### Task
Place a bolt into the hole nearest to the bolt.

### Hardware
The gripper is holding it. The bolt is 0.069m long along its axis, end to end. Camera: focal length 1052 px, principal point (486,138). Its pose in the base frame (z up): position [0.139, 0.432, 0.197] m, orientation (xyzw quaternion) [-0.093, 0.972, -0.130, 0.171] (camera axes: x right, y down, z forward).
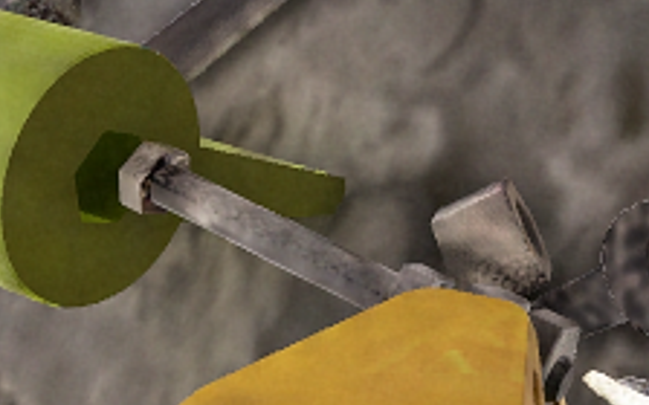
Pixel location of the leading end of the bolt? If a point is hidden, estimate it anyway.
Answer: (145,173)
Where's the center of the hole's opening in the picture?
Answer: (111,177)
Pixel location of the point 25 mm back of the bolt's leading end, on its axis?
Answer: (280,241)
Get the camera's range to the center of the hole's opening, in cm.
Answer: 16.7 cm
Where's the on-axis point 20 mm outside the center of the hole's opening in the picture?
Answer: (218,211)
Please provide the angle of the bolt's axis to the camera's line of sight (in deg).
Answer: 52
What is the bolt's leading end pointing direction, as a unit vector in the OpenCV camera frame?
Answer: [-0.86, -0.35, 0.38]
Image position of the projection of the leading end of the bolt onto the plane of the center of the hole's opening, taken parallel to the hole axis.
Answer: (103,160)
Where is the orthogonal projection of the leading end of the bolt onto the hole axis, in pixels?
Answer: (153,190)
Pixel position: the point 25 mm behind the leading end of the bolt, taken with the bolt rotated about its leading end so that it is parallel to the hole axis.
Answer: (288,217)
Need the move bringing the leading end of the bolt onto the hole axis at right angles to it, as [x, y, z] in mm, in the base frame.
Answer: [0.2, 1.9, -3.0]
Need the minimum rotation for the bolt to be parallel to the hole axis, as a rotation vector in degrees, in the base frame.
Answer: [0, 1, 8]
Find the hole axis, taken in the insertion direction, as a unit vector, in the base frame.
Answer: [1.00, -0.10, 0.00]
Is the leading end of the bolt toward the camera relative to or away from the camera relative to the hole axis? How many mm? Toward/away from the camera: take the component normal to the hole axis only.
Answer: 3 mm toward
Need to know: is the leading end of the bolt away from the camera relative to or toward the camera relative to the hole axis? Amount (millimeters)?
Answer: 3 mm toward
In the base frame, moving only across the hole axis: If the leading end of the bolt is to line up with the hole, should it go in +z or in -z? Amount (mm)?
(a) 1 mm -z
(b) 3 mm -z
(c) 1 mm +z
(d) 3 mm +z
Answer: b
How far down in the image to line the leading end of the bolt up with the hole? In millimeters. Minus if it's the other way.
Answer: +2
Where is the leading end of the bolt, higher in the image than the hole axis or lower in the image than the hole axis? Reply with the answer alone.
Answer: higher
